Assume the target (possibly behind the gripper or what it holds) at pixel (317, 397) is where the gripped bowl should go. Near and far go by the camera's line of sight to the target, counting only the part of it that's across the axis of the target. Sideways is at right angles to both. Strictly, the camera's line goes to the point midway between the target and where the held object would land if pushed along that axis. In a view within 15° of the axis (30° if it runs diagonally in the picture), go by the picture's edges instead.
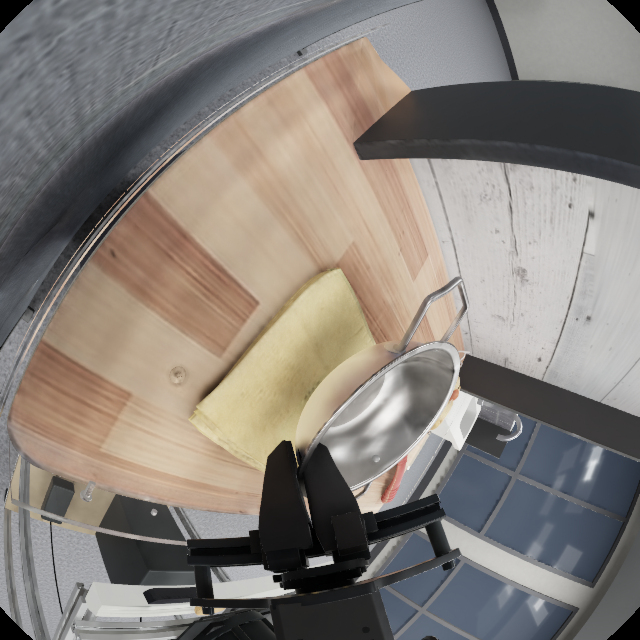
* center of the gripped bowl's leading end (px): (351,394)
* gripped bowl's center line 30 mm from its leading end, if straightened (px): (398,420)
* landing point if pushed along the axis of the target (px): (327,381)
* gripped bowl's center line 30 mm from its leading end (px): (389,433)
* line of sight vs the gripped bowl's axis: 59 degrees
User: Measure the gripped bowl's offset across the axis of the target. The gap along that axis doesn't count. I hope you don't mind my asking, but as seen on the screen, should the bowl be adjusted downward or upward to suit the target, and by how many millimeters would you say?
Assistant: Downward, 10.2 mm
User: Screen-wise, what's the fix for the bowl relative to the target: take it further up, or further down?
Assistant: Take it further down on the screen.
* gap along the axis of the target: 17.4 mm
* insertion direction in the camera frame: [-0.68, -0.26, 0.68]
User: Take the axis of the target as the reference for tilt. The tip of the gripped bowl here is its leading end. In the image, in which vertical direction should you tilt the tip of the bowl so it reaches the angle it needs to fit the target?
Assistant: Down
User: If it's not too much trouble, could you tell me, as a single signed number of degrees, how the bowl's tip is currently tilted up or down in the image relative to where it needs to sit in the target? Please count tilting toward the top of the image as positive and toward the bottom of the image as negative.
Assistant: +15°
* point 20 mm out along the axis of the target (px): (344,413)
